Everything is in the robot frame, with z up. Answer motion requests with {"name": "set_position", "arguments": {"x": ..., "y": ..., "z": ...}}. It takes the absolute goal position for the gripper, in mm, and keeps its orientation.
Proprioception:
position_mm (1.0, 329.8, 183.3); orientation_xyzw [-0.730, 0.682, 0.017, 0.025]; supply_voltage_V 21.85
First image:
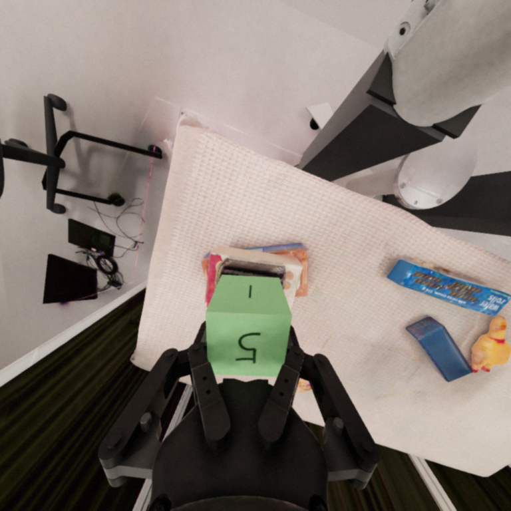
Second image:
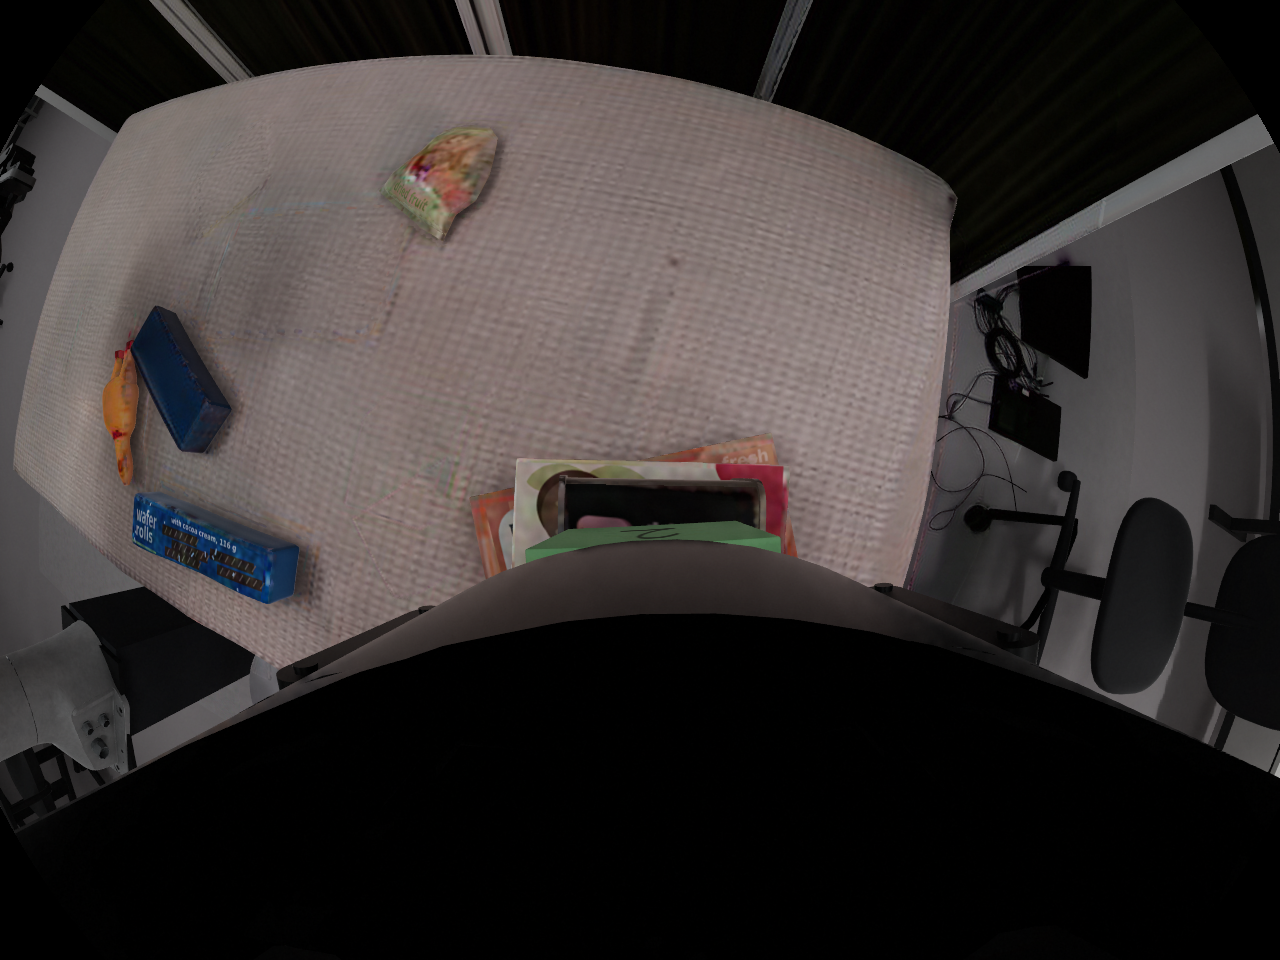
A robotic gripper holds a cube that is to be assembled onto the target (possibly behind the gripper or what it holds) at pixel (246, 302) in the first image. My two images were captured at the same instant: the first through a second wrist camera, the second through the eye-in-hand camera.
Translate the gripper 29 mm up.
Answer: {"name": "set_position", "arguments": {"x": 1.0, "y": 329.8, "z": 212.3}}
